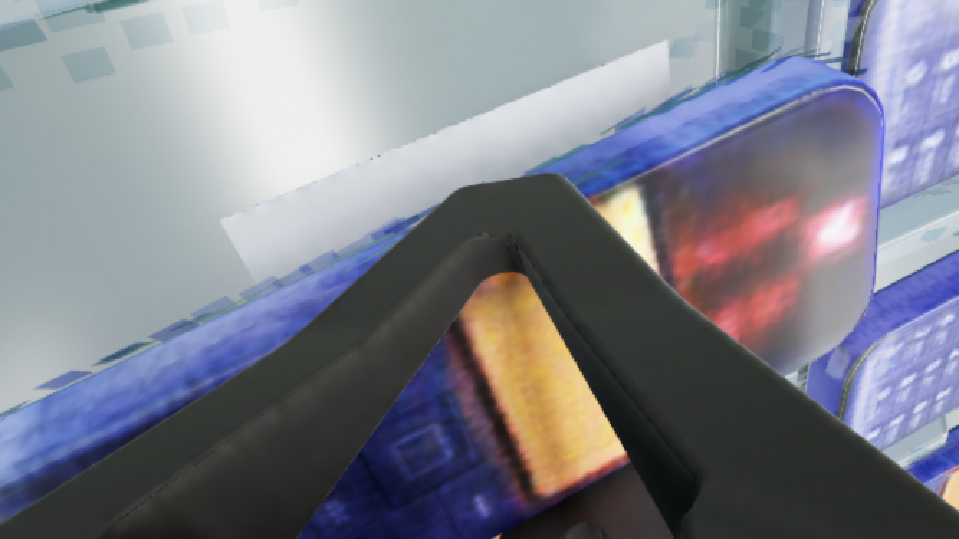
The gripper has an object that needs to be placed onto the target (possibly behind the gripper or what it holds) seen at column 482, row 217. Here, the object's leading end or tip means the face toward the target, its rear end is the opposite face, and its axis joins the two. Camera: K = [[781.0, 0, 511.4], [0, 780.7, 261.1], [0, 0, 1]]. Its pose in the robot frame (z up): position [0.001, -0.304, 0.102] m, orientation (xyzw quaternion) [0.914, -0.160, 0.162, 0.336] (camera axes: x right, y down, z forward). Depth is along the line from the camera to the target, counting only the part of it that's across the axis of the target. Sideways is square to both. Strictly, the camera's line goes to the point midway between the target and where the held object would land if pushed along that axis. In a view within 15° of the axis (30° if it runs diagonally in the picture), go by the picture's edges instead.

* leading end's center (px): [515, 315]
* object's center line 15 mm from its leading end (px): [558, 375]
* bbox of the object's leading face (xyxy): [81, 60, 813, 522]
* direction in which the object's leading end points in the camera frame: [-0.40, -0.50, 0.77]
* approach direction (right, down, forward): [-0.40, -0.56, 0.72]
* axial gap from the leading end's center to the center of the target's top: 17.1 mm
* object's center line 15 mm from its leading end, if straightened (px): [558, 381]
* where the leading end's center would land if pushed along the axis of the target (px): [474, 253]
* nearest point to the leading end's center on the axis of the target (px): [525, 277]

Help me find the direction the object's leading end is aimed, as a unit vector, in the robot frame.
[-0.01, -0.08, -1.00]

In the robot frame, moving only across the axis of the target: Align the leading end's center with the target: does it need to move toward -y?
no

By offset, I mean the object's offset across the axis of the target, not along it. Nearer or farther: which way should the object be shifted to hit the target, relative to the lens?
Nearer

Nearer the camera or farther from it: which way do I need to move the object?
Nearer the camera.

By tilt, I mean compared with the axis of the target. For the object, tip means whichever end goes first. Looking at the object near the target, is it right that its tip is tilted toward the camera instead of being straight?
No

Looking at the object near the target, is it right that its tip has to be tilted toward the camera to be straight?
Yes

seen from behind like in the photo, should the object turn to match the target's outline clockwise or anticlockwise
clockwise

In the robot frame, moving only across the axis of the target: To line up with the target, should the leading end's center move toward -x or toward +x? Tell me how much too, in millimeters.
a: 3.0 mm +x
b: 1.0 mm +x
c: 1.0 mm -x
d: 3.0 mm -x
a

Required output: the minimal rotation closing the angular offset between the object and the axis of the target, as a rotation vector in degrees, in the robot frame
[4, -1, 0]

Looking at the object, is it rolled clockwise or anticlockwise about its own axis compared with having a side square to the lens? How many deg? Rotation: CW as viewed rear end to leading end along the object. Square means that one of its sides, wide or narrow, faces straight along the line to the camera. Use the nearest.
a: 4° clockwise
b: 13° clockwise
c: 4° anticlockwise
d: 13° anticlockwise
b
